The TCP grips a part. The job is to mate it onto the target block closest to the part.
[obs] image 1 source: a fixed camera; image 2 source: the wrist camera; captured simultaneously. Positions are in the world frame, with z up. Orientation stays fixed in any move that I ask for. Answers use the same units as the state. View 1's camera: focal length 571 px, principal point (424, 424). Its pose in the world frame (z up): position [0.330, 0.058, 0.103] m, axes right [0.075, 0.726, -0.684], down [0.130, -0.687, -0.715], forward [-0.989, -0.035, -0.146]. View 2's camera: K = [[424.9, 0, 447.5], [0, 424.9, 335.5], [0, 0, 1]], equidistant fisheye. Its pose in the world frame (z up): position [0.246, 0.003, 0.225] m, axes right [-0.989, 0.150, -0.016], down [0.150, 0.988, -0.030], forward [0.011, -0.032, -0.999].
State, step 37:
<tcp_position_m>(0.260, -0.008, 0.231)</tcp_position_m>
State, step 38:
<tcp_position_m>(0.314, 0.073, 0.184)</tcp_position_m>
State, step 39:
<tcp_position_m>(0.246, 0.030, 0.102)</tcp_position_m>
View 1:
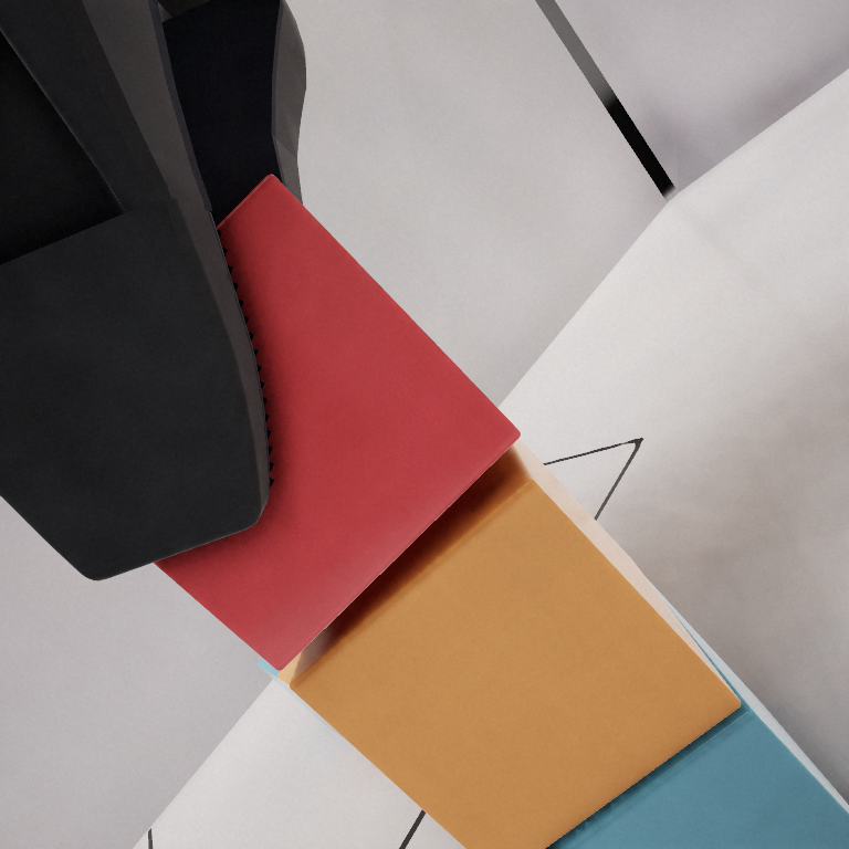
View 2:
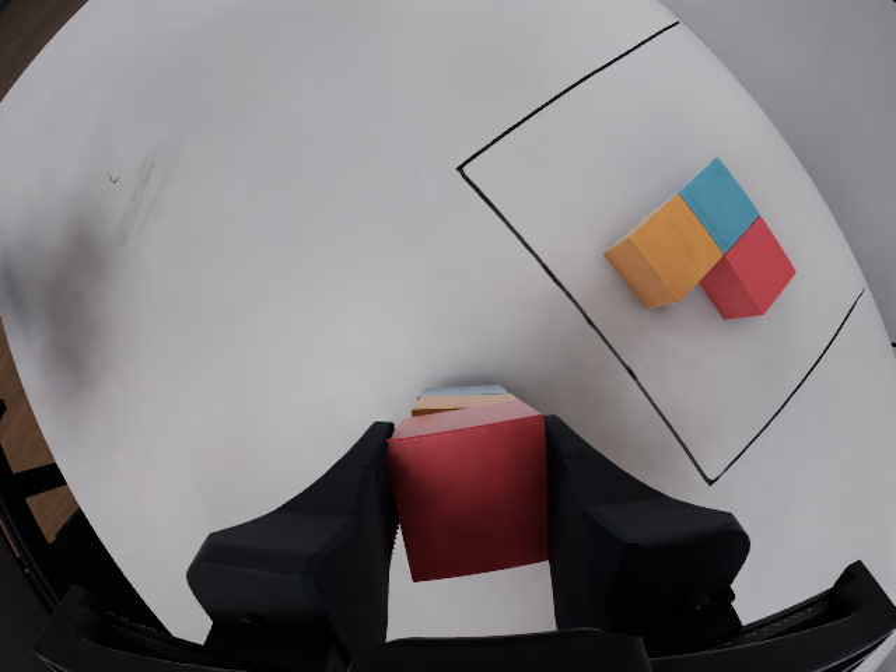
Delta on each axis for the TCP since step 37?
(-0.014, 0.038, -0.129)
